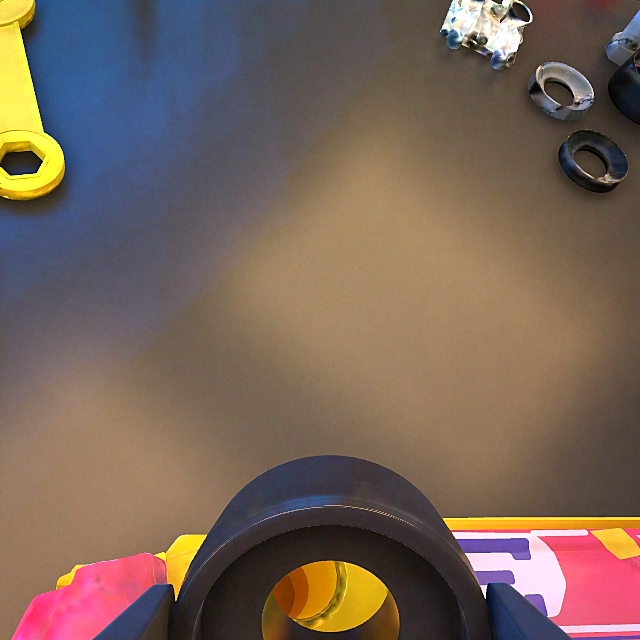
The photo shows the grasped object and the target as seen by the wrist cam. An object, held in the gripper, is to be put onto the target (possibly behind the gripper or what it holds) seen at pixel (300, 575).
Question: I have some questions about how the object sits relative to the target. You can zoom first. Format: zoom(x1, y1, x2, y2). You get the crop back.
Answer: zoom(190, 290, 540, 640)
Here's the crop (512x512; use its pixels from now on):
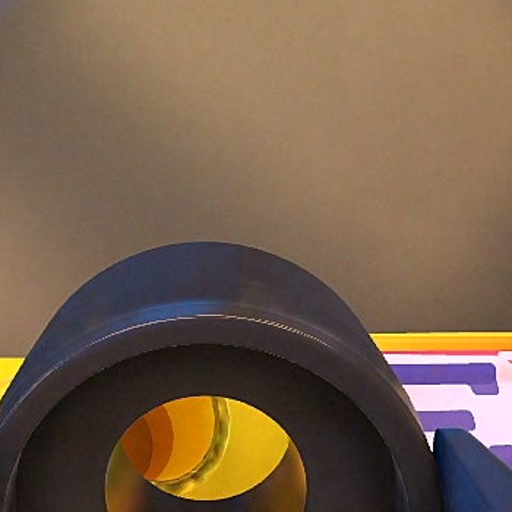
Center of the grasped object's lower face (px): (204, 416)
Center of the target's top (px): (161, 418)
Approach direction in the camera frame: [-0.25, 0.45, 0.86]
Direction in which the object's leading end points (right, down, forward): [0.01, -0.14, 0.99]

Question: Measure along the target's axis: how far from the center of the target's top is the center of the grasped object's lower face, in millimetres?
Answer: Unclear when looking along the axis: probably 14 to 30 mm. A side view would settle it.
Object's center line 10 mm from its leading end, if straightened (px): (228, 405)
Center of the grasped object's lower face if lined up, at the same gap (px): (199, 398)
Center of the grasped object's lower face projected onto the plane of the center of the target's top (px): (166, 434)

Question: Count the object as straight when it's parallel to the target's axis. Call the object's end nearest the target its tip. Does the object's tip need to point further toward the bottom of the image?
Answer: Yes

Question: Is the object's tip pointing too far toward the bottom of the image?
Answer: No

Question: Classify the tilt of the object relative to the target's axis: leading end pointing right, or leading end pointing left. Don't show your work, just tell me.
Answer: Right

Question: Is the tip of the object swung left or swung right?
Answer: It's swung right.

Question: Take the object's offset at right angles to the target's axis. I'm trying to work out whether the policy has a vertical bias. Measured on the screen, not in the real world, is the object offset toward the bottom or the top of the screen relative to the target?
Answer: Bottom

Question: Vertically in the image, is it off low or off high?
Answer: Low
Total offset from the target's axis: 2 mm
